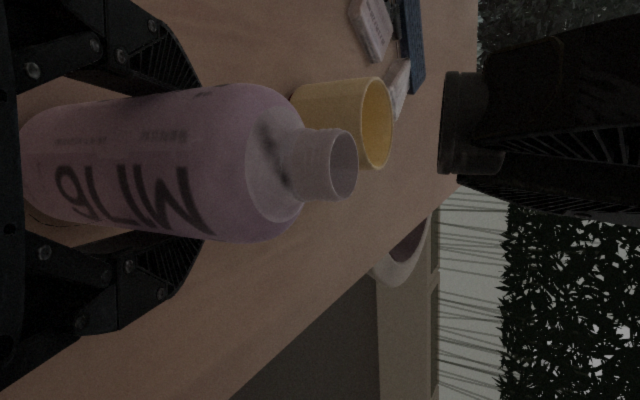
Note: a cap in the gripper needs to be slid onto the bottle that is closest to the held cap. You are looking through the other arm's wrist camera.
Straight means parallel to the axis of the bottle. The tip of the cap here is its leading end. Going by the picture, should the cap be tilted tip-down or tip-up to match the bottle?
tip-down
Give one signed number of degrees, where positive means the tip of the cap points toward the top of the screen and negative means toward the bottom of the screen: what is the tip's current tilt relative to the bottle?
3
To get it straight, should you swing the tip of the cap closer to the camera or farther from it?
farther
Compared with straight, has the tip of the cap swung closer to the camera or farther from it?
closer
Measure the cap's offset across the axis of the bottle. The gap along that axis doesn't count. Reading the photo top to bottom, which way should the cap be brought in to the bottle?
Toward the bottom
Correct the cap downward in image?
Yes
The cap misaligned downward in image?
No
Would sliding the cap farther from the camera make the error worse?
Yes
